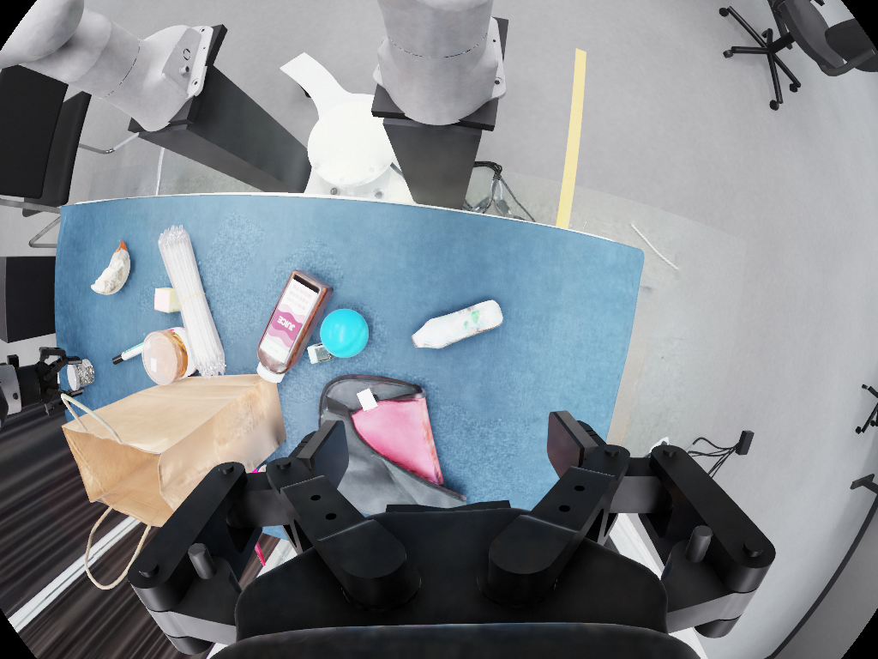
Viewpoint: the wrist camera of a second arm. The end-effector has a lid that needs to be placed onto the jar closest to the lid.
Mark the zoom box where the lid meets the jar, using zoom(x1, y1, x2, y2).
zoom(20, 330, 120, 430)
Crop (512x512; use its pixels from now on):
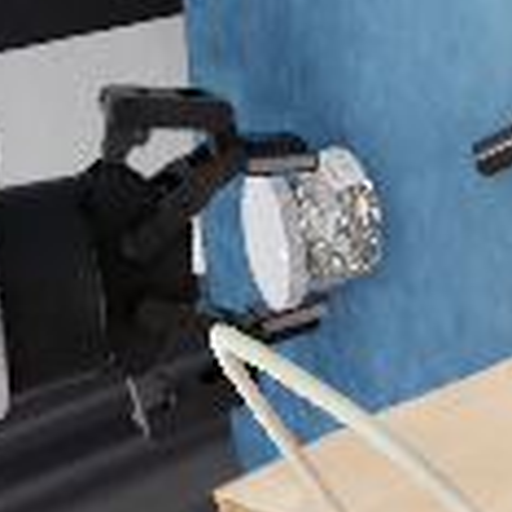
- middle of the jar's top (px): (293, 229)
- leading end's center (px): (281, 236)
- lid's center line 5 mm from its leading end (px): (272, 238)
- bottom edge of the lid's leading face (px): (295, 306)
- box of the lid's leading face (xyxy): [258, 166, 306, 306]
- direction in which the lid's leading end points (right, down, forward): [0.18, -0.08, 0.98]
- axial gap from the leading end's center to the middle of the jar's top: 8.8 mm
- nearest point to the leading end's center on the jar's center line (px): (278, 234)
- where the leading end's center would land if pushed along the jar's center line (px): (296, 231)
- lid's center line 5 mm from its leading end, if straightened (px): (273, 239)
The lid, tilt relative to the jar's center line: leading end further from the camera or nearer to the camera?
nearer
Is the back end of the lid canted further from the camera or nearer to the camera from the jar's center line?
further
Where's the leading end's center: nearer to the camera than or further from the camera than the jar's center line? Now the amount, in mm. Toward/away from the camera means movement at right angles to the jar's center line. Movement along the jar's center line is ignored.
Hard to tell from this view: somewhere between 11.0 mm nearer and 7.0 mm further. I'd look again from closer, or from another side.
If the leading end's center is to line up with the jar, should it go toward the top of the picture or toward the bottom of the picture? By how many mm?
1.3 mm up
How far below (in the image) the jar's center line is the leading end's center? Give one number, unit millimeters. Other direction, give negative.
1.3
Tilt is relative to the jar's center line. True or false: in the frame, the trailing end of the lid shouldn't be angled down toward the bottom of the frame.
False
